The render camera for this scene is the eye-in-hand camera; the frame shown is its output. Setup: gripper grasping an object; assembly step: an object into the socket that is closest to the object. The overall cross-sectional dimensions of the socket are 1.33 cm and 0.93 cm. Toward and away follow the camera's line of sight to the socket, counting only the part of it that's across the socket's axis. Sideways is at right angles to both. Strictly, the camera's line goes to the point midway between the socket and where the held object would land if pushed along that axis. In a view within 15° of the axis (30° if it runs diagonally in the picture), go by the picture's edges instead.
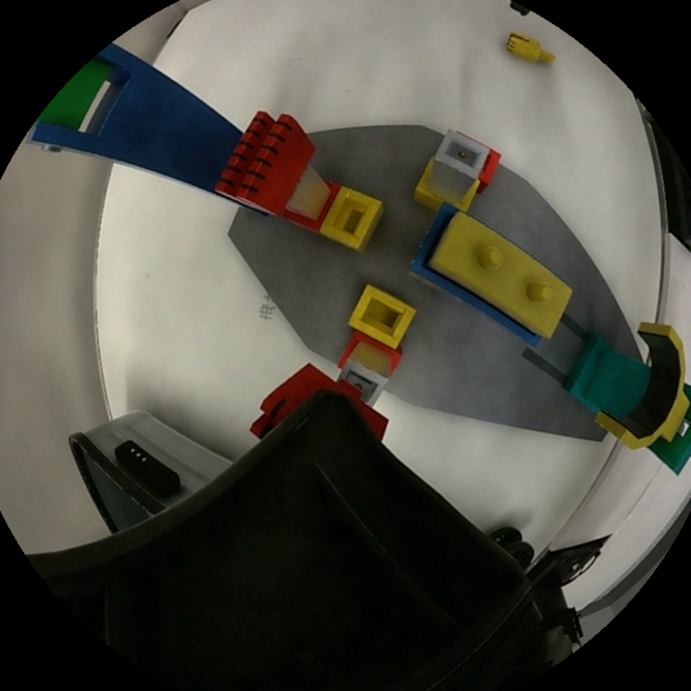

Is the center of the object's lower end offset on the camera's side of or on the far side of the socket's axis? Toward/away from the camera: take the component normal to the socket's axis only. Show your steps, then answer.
Leading end at (351, 387), socket at (358, 386)
Gap along the axis ≈ 1.3 mm
Pushed straight in, it lands at (351, 386)
Its miss has a component of 3.0 px away from the camera
Scale that way ≈ 1.89 px/mm
Offset = 3.0 / 1.89 = 1.6 mm
Answer: Far side
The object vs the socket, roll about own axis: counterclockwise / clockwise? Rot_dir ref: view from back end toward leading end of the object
Clockwise
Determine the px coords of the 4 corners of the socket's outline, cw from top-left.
(350, 370), (377, 384), (366, 401), (341, 388)
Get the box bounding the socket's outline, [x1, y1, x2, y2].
[341, 370, 377, 401]
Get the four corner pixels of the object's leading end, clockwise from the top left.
(343, 376), (364, 391), (358, 398), (338, 384)
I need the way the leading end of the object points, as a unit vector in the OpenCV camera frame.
[0.31, -0.28, 0.91]
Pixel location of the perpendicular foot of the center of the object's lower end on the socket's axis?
(358, 387)
